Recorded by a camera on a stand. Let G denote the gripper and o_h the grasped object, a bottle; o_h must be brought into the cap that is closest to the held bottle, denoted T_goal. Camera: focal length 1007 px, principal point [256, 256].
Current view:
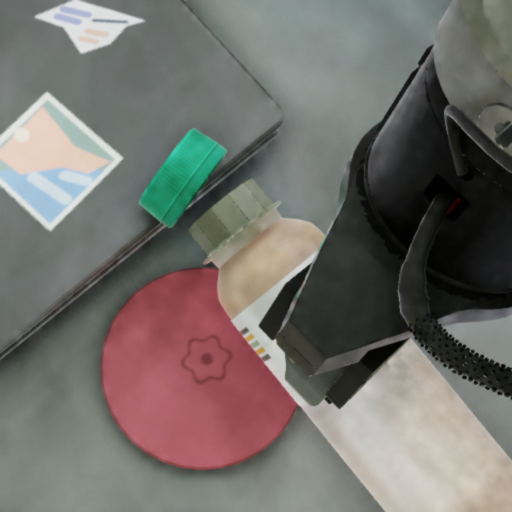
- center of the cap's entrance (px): [199, 189]
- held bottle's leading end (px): [220, 205]
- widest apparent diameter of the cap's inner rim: 81 px
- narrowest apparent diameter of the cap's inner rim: 2 px
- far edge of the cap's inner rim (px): [199, 190]
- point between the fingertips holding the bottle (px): [338, 365]
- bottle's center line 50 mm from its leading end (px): [296, 298]
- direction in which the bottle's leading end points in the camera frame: [-0.63, -0.77, 0.03]
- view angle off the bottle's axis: 85°
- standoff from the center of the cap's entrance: 10.8 mm
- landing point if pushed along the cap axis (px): [199, 189]
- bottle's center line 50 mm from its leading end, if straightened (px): [317, 276]
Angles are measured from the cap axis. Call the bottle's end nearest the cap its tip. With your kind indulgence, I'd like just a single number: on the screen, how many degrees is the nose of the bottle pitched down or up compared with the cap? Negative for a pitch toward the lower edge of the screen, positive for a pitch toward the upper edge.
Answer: +15°
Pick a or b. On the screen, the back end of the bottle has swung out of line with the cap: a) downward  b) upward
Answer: a
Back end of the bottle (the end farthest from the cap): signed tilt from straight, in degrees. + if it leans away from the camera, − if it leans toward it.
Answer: -6°
